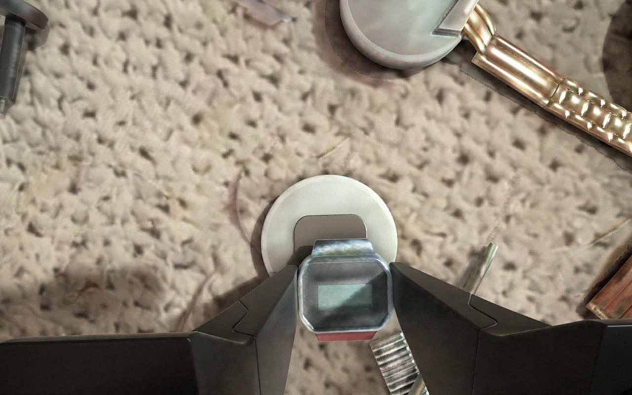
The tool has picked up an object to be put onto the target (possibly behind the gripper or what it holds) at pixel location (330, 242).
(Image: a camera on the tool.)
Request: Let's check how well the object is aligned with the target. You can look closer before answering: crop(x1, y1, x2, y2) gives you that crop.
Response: crop(230, 180, 440, 390)
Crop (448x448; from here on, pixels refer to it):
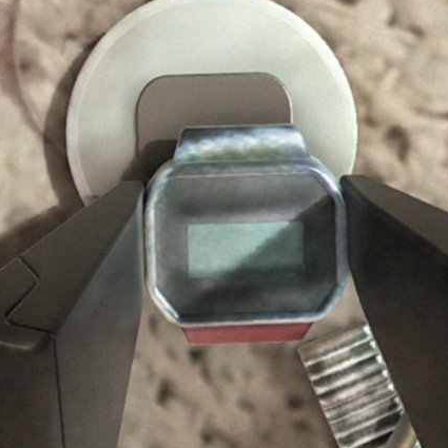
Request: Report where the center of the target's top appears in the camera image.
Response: (214, 133)
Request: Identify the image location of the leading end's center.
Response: (241, 230)
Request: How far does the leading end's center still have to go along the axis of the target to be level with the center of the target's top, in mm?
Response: Can't tell exactly from nearly end-on: probably 0 to 11 mm. A look from the side would help.
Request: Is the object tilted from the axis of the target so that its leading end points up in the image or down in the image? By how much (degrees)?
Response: 0°
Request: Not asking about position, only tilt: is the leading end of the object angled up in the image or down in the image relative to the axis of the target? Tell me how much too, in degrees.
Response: 0°
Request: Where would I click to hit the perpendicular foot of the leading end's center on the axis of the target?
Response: (216, 139)
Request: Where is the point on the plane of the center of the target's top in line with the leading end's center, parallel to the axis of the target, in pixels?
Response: (238, 218)
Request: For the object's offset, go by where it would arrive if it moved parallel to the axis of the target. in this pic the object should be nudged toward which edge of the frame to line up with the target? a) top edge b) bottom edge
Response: a
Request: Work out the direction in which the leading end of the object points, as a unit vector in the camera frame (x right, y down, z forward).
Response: [0.00, -0.02, 1.00]
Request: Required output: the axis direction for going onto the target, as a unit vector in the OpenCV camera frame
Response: [0.01, -0.01, 1.00]
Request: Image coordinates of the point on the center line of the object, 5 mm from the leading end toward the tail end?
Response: (244, 240)
